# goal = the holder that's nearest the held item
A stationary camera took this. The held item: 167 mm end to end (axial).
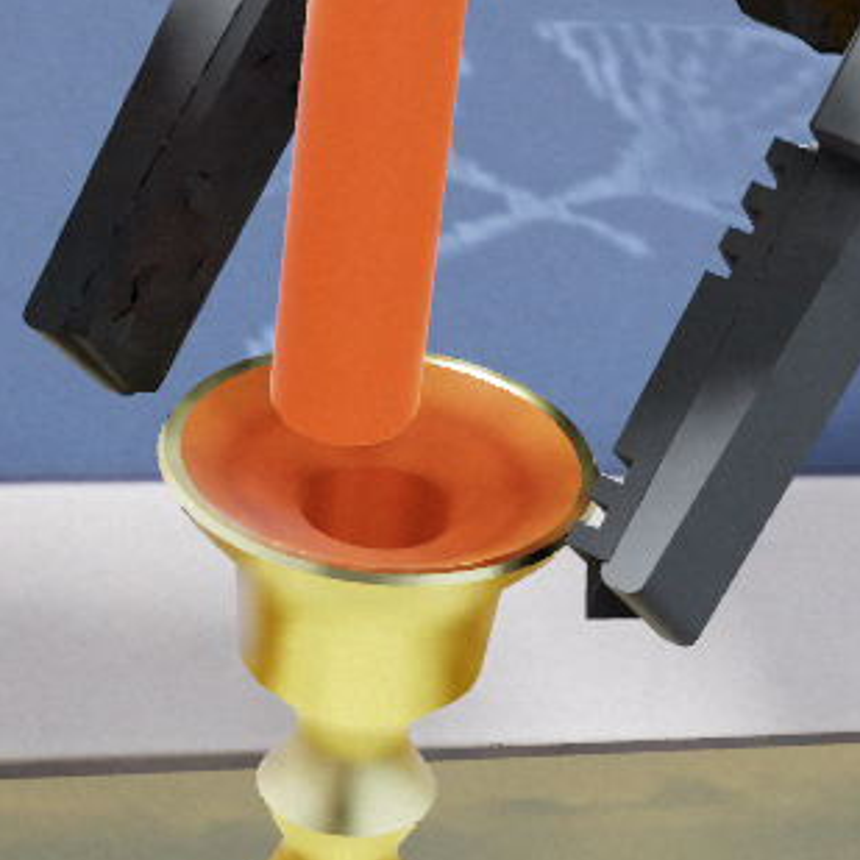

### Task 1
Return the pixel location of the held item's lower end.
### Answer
[343, 407]
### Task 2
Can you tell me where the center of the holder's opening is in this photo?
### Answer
[382, 455]
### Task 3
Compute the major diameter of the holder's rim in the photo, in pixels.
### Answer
389 px
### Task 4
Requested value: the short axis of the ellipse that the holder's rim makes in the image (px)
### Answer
202 px
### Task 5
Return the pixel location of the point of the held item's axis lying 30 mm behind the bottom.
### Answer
[379, 77]
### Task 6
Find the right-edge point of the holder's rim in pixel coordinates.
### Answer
[574, 475]
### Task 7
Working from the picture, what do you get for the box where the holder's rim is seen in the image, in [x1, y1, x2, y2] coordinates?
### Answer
[188, 355, 573, 561]
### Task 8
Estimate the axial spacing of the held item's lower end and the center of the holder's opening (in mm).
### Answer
6.2 mm
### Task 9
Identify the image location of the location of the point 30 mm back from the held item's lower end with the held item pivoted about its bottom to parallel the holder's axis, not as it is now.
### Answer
[378, 66]
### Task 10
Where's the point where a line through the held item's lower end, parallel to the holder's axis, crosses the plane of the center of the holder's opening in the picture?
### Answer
[336, 473]
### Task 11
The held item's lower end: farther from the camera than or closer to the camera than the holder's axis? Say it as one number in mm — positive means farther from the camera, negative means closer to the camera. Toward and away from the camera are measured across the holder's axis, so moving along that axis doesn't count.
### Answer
-3.5
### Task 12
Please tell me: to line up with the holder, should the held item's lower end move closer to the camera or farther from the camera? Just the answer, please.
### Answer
farther
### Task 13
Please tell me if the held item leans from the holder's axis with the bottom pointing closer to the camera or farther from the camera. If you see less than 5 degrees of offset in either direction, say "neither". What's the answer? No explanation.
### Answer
neither
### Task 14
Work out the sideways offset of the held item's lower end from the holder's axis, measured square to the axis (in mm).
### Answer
4.9 mm
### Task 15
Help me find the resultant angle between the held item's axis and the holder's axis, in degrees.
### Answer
3 degrees
